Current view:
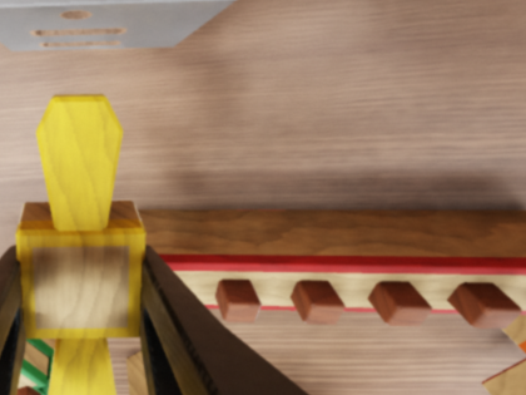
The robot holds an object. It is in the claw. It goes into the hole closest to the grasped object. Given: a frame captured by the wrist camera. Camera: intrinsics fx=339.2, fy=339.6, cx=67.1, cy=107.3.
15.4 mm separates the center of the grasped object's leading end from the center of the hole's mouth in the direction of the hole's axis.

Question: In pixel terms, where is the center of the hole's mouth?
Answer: [78, 32]
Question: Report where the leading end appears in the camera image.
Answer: [78, 95]
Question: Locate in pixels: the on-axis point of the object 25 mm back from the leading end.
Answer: [80, 196]
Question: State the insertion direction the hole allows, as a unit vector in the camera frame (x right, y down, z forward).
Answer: [-0.01, -1.00, 0.01]
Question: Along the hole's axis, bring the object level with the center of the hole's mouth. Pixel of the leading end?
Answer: [77, 27]
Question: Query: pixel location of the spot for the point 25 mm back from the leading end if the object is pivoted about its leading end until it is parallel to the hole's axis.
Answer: [80, 205]
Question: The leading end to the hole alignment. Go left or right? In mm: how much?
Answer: 0.0 mm
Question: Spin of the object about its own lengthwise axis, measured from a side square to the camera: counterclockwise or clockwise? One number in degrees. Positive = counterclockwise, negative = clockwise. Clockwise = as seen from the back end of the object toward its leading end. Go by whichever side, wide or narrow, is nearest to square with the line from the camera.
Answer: -2
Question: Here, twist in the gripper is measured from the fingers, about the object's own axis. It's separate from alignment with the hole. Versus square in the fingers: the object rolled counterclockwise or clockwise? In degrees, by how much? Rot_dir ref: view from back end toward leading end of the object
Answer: 2° clockwise
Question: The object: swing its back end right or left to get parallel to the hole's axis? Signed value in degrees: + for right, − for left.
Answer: 0
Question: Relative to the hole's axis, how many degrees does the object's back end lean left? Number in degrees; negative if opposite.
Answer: 0
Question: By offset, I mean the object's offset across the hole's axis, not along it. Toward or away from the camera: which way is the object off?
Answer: Toward the camera
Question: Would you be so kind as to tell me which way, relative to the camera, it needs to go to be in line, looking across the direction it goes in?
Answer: Away from the camera
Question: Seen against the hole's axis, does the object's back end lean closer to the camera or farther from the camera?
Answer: Farther
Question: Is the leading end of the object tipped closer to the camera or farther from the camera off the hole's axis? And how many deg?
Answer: 13° closer
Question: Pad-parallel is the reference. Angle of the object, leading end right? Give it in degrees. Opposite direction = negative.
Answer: -1
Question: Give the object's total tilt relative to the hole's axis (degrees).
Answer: 13
